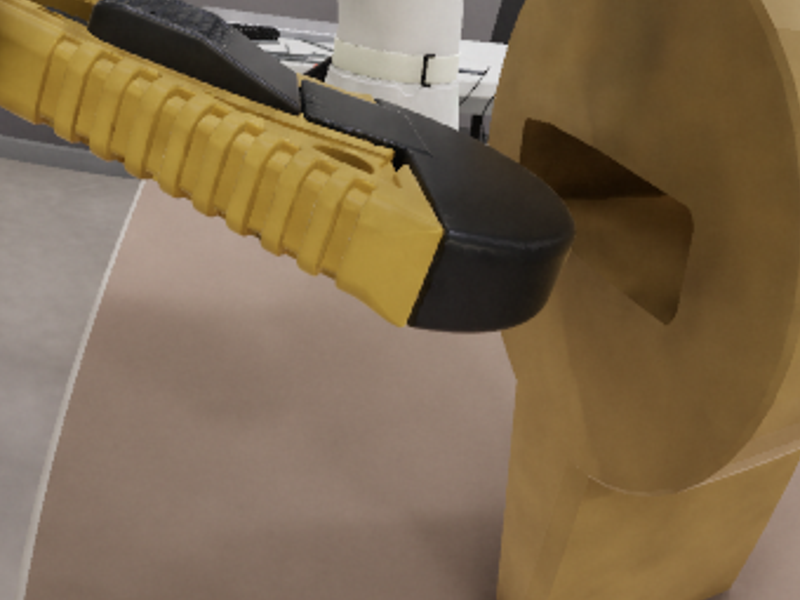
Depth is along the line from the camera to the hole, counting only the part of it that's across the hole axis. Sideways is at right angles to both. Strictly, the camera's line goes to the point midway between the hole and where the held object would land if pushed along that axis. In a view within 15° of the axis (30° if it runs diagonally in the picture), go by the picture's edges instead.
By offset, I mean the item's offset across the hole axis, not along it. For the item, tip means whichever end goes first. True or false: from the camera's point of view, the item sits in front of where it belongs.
True
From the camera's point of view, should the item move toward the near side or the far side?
Toward the far side.
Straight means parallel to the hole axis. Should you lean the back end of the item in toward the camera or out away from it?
away
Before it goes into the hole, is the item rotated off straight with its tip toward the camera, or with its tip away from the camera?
It's rotated with its tip away from the camera.
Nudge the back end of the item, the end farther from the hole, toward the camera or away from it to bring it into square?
Away from it
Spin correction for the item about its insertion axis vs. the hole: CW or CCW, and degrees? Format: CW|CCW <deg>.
CCW 4.1
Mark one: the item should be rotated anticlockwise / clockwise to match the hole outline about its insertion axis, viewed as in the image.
anticlockwise
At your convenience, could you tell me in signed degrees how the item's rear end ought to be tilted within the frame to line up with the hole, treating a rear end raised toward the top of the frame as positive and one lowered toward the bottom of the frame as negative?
-12.8°
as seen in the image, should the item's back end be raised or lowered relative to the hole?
it should be lowered.
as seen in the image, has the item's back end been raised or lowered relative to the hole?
it's been raised.
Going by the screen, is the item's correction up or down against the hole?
The correction is up on the screen.
